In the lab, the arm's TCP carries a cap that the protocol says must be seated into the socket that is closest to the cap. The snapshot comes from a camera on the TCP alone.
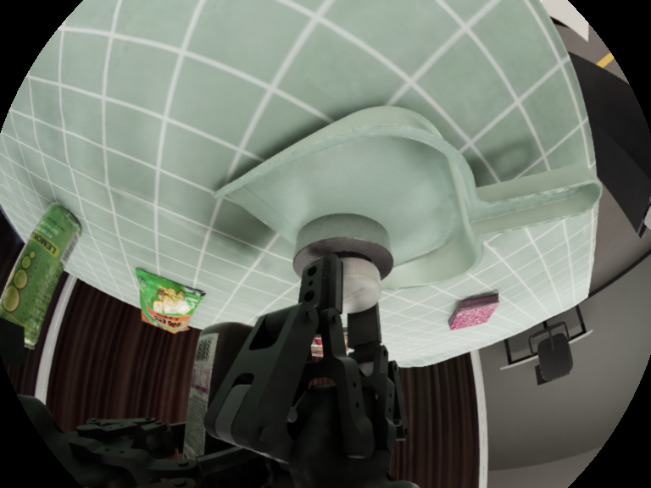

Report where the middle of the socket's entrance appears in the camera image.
(343, 269)

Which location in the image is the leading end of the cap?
(348, 278)

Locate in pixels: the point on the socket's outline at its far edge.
(343, 283)

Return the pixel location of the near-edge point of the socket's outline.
(342, 251)

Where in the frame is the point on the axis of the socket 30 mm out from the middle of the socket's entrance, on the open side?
(343, 310)

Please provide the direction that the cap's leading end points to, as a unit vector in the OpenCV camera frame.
[0.04, -0.69, 0.72]

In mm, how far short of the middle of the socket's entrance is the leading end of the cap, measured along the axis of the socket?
7.2 mm

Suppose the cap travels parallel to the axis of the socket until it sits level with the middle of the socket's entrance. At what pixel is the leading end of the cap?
(348, 268)

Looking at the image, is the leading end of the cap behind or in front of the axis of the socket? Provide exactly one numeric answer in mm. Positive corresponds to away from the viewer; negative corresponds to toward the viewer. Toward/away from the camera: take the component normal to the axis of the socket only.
-0.3

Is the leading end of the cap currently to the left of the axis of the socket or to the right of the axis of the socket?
right

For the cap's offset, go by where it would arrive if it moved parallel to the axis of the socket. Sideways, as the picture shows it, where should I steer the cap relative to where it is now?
Further left

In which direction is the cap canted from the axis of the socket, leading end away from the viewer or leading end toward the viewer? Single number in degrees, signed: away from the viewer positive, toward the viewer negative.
9

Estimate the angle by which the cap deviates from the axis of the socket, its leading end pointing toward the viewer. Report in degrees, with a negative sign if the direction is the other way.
-9
